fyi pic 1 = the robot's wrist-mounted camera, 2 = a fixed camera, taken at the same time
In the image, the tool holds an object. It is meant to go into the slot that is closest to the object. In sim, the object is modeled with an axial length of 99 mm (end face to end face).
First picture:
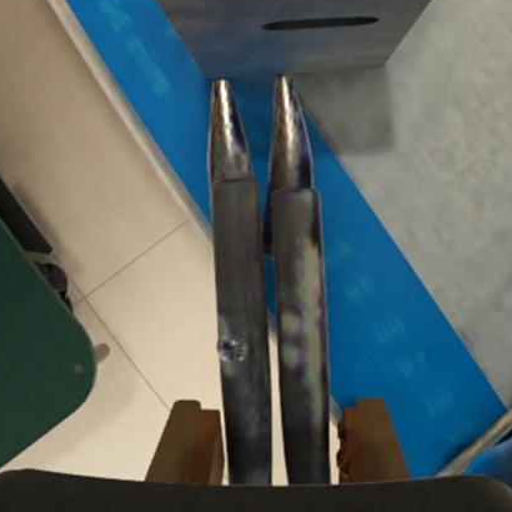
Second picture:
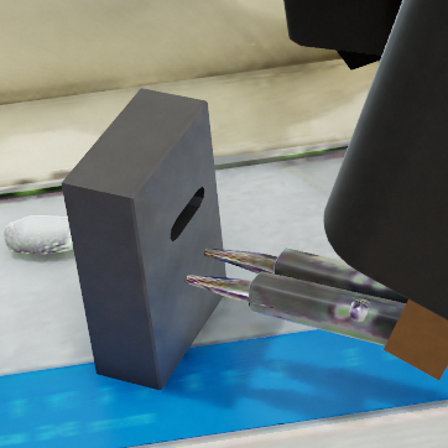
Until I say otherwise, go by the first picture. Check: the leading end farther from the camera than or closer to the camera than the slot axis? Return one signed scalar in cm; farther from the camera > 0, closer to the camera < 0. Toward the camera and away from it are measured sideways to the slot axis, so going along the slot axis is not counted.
0.43
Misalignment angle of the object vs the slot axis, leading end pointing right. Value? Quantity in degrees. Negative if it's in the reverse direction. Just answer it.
0
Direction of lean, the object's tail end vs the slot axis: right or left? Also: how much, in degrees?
0 deg
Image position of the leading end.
(252, 77)
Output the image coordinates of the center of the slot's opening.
(320, 23)
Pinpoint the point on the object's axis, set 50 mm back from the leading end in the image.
(269, 389)
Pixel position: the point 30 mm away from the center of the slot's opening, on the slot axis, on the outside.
(335, 220)
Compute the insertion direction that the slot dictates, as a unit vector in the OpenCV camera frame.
[-0.06, -0.99, 0.10]
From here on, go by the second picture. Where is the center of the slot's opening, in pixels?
(187, 213)
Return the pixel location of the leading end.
(195, 264)
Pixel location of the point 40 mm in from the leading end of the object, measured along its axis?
(361, 304)
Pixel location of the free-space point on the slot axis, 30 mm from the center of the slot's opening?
(308, 240)
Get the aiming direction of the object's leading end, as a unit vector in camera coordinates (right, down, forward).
[-0.92, -0.22, 0.32]
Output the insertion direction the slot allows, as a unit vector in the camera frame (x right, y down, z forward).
[-0.92, -0.21, 0.32]
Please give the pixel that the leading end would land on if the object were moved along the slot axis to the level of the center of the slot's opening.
(168, 258)
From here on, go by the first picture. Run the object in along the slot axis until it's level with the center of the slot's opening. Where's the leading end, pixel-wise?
(250, 35)
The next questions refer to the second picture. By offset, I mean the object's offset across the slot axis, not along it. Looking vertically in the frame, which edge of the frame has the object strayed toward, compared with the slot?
The bottom edge
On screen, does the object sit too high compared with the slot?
No
